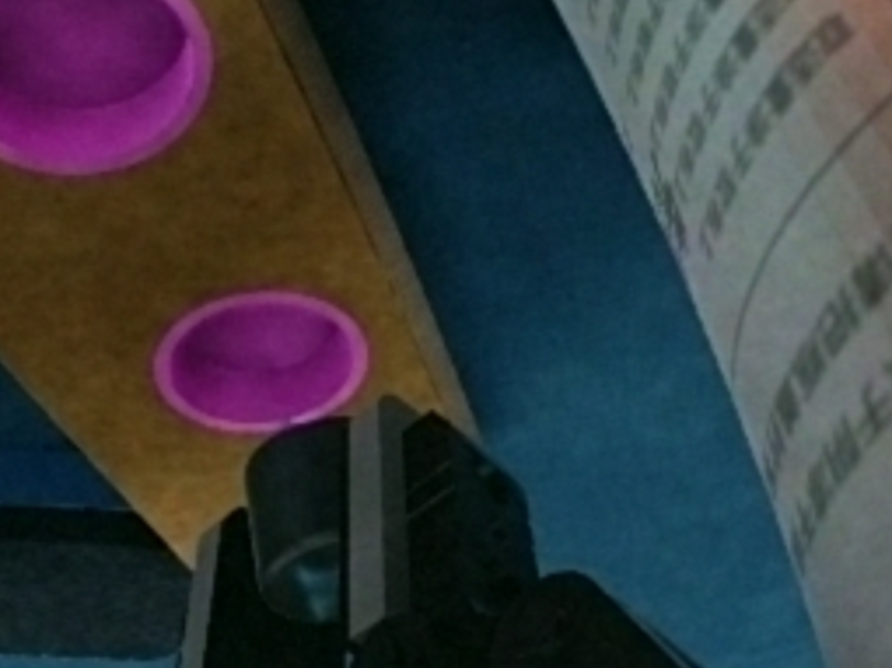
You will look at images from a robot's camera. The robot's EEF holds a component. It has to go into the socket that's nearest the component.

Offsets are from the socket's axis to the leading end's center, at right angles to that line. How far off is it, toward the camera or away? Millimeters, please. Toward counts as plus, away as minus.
+2.9 mm
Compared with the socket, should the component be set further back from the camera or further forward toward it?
Further back
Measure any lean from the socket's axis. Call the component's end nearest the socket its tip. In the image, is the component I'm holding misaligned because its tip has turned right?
No
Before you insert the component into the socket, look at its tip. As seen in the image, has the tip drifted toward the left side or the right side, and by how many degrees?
The left side, 3 degrees
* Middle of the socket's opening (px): (261, 366)
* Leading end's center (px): (325, 468)
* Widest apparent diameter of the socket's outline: 185 px
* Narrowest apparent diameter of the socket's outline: 120 px
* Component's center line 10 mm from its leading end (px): (337, 530)
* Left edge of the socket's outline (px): (169, 377)
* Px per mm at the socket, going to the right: 6.7
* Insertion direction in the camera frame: [-0.08, -0.84, 0.54]
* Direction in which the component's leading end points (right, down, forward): [-0.13, -0.82, 0.56]
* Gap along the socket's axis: 21.7 mm
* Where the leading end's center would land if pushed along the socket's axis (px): (309, 348)
